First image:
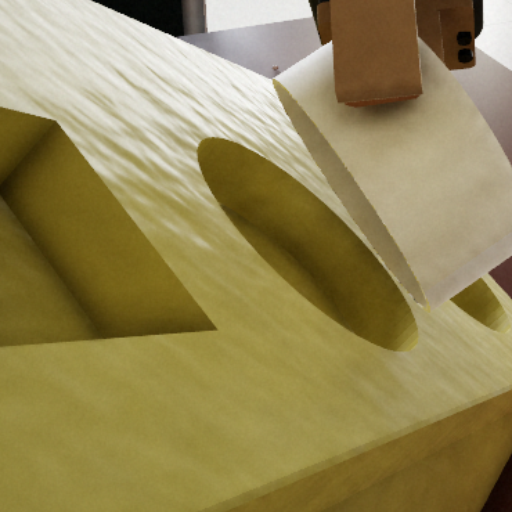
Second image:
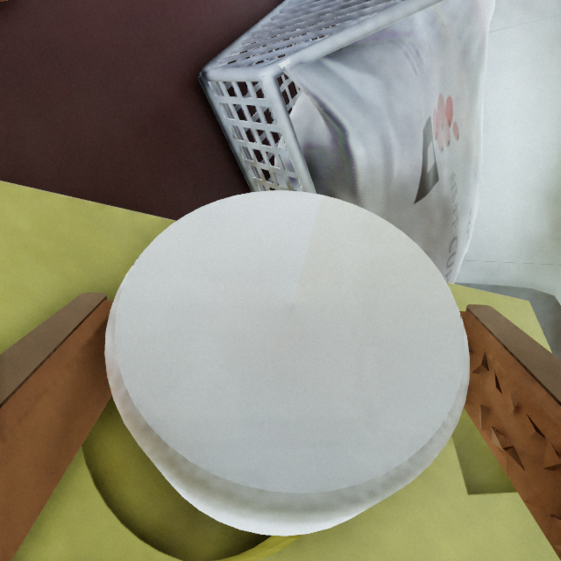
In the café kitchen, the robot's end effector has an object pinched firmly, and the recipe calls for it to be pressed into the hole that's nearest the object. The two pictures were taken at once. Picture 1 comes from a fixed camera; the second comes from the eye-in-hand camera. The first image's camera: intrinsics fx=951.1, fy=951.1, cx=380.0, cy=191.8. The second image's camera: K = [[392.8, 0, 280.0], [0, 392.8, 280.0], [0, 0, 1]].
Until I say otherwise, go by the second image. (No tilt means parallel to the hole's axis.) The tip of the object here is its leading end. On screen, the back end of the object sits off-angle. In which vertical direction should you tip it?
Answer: Down

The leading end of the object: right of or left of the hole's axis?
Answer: right

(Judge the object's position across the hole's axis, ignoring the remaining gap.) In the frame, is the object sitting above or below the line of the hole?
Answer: Above

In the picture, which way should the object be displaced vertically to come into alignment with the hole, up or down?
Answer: Down

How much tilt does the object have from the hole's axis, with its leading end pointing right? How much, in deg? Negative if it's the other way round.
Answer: 21

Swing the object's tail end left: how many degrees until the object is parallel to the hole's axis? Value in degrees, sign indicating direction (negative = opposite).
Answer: -21

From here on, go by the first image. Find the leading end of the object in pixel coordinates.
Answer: (349, 197)

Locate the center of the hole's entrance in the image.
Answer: (312, 240)

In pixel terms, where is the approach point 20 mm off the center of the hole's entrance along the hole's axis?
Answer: (383, 166)

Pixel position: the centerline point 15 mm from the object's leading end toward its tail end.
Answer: (416, 152)

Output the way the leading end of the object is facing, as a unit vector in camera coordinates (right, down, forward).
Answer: [-0.82, 0.56, -0.11]

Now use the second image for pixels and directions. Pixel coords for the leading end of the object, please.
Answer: (281, 372)

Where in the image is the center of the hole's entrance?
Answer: (234, 395)

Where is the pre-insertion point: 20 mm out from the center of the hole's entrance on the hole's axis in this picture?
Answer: (273, 362)

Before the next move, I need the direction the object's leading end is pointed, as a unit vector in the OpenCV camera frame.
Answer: [-0.07, 0.60, 0.79]

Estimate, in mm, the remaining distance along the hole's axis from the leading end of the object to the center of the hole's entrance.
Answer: 12.3 mm

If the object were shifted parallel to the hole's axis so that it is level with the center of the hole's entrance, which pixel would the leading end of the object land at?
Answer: (256, 390)

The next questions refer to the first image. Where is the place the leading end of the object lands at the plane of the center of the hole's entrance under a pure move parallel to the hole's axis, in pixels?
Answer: (304, 243)
